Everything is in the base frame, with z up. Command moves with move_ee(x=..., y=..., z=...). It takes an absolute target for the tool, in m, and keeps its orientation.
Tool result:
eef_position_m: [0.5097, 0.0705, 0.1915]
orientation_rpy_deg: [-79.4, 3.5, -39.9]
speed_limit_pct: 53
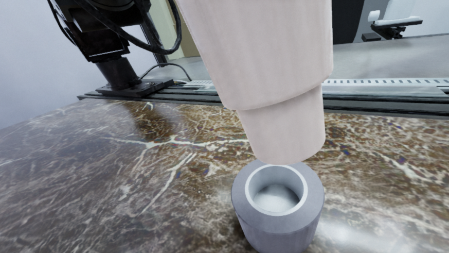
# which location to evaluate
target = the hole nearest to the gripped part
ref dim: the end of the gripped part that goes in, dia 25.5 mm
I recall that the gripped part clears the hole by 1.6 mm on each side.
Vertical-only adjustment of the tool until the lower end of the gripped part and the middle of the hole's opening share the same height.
move_ee(x=0.5097, y=0.0705, z=0.1590)
